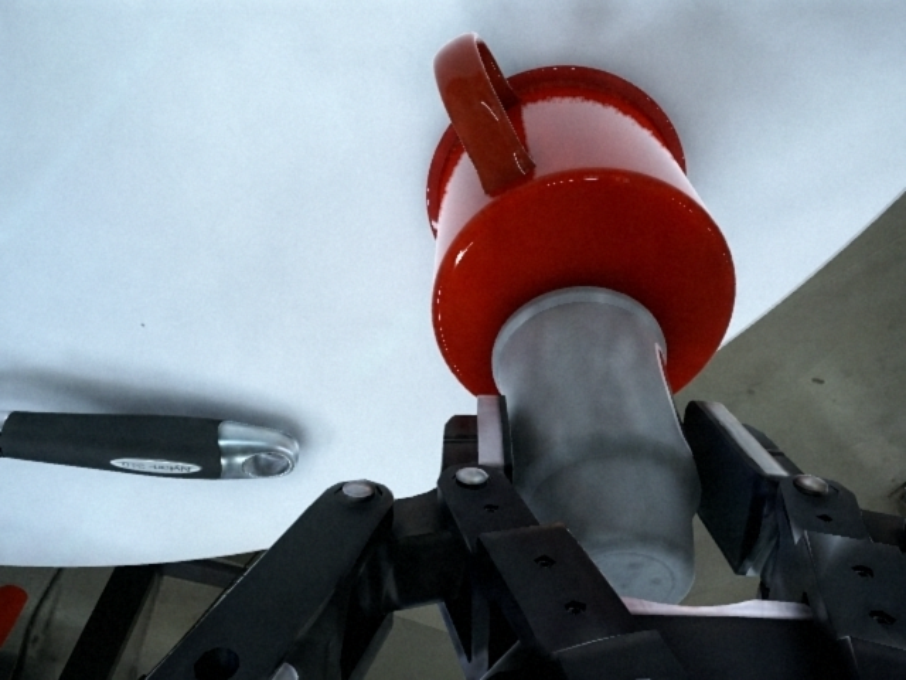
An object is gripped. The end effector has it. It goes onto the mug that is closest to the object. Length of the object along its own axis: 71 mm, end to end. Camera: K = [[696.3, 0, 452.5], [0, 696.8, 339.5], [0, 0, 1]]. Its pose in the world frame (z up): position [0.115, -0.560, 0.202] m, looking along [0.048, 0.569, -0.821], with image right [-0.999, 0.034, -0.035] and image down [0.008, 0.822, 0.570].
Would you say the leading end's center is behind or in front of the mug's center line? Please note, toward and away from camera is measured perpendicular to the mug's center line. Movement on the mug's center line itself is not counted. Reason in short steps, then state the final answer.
Leading end at (577, 356), mug at (580, 319)
Gap along the axis ≈ 1.4 mm
Pushed straight on, it lands at (576, 353)
Its miss has a component of 32.0 px away from the viewer
Scale that way ≈ 3.09 px/mm
Offset = 32.0 / 3.09 = 10.4 mm
Final answer: behind
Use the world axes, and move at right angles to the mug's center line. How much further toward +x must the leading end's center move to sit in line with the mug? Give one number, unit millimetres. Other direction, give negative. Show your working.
Move to the right ≈ 2.7 mm, along [-0.97, -0.23, 0.00]
Move away from the viewer ≈ -10.4 mm, along [-0.23, 0.97, 0.00]
x: 2.7 × -0.97 + -10.4 × -0.23 = -0.2 mm
Final answer: -0.2
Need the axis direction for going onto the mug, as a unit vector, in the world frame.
[0.00, 0.00, -1.00]
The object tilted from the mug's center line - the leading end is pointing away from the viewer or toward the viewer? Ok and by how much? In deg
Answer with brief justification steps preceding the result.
If it were straight, the object would be seen about 37° from end-on
It's seen about 38° from end-on
Its tail end leans 38 - 37 = 1° away from the viewer, so its leading end points toward the viewer
Final answer: toward, 1°
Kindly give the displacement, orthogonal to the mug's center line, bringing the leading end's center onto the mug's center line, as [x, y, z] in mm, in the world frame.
[-0.3, -10.7, 0.0]
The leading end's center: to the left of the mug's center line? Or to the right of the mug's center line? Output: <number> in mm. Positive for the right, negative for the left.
-2.7
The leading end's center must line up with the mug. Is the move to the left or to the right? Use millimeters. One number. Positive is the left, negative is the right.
-2.7
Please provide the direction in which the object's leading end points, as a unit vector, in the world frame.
[0.00, -0.01, -1.00]
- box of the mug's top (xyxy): [434, 178, 733, 429]
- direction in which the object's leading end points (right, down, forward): [0.03, -0.58, 0.81]
